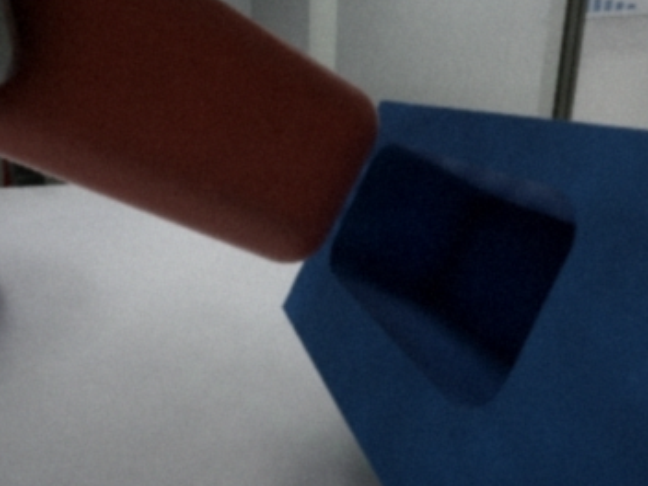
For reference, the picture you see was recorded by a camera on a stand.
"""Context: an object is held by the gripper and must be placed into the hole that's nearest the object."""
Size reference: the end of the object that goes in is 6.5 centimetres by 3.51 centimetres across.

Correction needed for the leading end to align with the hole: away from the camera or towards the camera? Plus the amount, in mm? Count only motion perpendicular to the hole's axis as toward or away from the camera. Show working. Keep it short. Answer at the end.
Leading end at (305, 170), hole at (415, 241)
Gap along the axis ≈ 20.1 mm
Pushed straight in, it lands at (372, 201)
Its miss has a component of 54.8 px away from the camera
Scale that way ≈ 2.34 px/mm
Offset = 54.8 / 2.34 = 23.4 mm
Answer: 23.4 mm towards
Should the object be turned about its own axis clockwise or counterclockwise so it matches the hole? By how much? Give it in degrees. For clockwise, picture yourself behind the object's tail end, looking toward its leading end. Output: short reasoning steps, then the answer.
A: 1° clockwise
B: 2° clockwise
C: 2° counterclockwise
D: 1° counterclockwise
Across its leading end, its midline runs from (277, 224) to (332, 117)
Matched to the hole, that would run from (277, 223) to (332, 117)
So it's rolled about 2° counterclockwise
Answer: B
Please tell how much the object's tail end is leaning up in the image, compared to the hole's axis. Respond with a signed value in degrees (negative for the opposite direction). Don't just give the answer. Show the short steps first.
Leading end at (305, 170)
50 mm back along its center line: (82, 57)
If it were straight, that would be at (78, 67)
The difference has a component of 11.2 px up in the image
At about 5.3 px/mm, that's 11.2 / 5.3 = 2.1 mm
Its tail end leans asin(2.1 / 50) = 2° that way, so its leading end points down in the image
Answer: 2
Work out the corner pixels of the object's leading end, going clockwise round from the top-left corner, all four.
(294, 112), (392, 125), (321, 265), (250, 198)
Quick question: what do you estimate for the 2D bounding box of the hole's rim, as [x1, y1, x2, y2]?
[322, 138, 595, 436]
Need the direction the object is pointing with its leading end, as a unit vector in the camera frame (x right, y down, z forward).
[0.79, 0.42, 0.44]
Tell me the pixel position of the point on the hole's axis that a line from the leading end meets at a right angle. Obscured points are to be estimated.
(336, 206)
